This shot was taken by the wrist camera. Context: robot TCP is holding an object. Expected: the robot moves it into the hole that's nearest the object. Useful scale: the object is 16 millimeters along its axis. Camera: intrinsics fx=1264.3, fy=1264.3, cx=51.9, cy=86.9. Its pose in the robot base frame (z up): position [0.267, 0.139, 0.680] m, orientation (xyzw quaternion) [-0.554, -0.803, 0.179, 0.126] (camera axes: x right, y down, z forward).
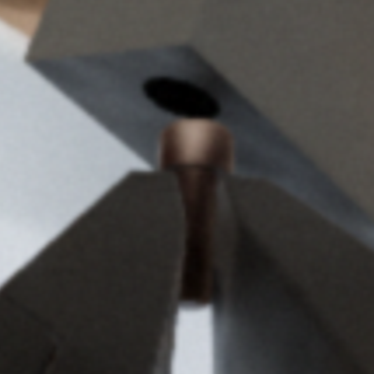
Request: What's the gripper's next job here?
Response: Swing the object's rear end 15.5° left, pivoting on its leading end. Shift the object 0.0024 m left. Then slide it straight in.

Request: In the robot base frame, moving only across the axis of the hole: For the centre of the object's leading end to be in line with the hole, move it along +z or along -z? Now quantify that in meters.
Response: 0.0004 m -z

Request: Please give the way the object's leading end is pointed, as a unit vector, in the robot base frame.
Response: [-0.96, -0.27, 0.03]

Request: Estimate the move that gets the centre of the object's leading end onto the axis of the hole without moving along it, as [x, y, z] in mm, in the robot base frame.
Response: [0.0, -2.4, -0.4]

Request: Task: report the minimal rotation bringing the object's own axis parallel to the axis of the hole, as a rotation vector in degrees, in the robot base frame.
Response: [0, -2, -15]

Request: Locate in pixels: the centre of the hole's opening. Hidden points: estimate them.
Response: (181, 99)

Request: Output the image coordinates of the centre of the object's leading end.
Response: (197, 130)

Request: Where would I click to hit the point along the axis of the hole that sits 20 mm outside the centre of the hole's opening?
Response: (109, 294)

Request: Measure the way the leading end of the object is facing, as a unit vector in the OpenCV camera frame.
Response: [0.09, -0.91, 0.40]

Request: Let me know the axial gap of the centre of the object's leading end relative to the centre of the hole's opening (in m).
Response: 0.0027

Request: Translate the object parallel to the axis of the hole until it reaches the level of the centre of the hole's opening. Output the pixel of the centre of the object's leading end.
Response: (206, 105)

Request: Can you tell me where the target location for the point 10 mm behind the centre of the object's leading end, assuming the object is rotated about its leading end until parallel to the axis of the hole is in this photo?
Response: (162, 227)

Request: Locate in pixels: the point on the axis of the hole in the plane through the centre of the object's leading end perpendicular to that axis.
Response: (172, 123)
